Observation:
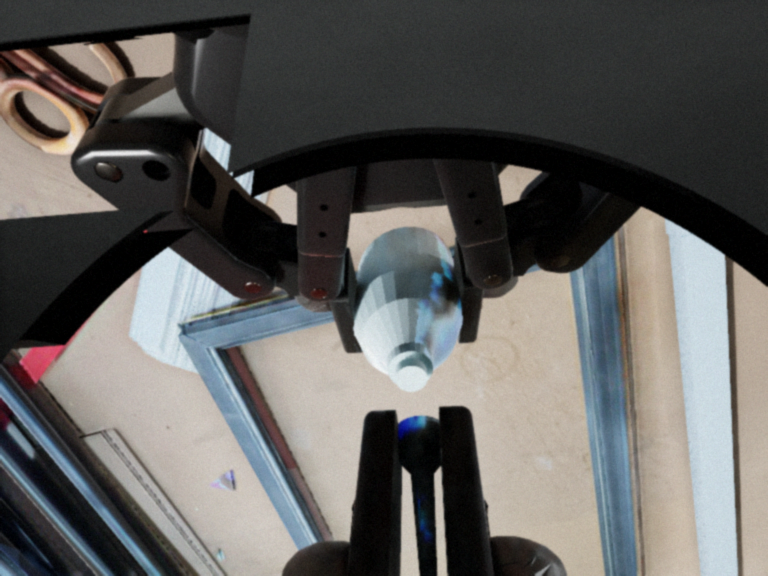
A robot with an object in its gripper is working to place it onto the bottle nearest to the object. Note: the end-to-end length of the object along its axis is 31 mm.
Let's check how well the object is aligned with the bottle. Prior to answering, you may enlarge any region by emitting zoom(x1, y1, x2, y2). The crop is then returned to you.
zoom(230, 206, 600, 576)
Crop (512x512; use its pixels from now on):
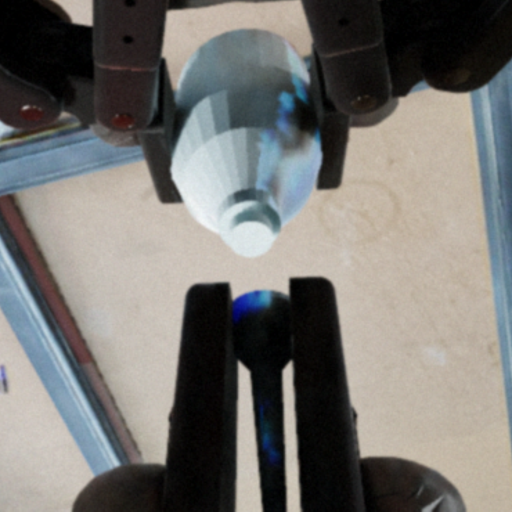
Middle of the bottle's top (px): (250, 239)
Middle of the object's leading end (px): (262, 316)
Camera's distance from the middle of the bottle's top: 13.4 cm
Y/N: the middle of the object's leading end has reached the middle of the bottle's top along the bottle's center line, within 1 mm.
No
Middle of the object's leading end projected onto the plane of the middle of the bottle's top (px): (254, 223)
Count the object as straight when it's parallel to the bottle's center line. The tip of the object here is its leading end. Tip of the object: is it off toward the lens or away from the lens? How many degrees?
Toward the lens, 8°
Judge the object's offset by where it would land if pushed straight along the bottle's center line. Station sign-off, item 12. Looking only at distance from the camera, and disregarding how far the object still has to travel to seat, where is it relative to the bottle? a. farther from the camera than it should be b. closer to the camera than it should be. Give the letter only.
b
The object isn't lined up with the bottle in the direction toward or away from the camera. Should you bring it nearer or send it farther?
Farther
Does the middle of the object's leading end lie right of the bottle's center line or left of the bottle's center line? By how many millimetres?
1 mm right
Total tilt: 8°
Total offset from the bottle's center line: 4 mm
